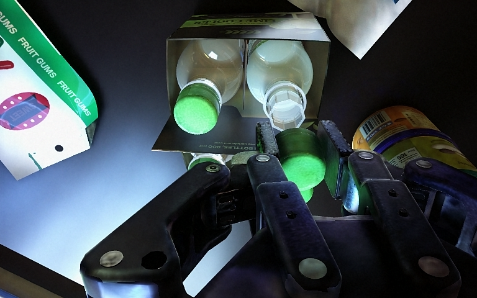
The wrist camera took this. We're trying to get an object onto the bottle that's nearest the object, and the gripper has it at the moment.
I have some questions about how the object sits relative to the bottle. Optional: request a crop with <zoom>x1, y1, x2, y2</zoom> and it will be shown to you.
<zoom>220, 70, 330, 180</zoom>
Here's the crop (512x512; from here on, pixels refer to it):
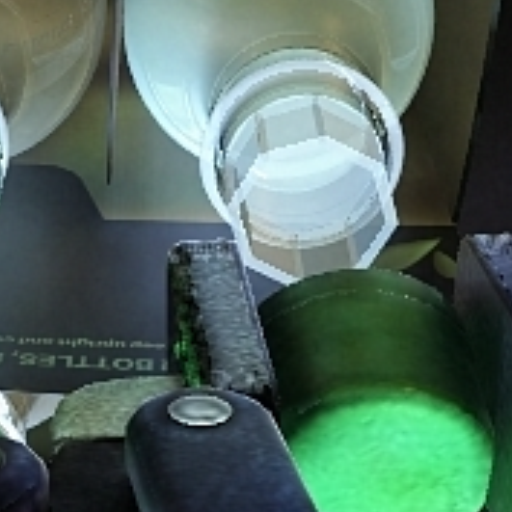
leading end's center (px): (346, 365)
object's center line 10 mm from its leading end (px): (360, 430)
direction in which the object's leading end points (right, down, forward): [-0.02, -0.64, 0.77]
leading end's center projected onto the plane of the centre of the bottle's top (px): (320, 229)
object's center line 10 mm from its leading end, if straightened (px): (355, 417)

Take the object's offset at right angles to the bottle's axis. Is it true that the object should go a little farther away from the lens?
No

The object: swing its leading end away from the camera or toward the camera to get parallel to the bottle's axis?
away
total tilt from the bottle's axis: 10 degrees
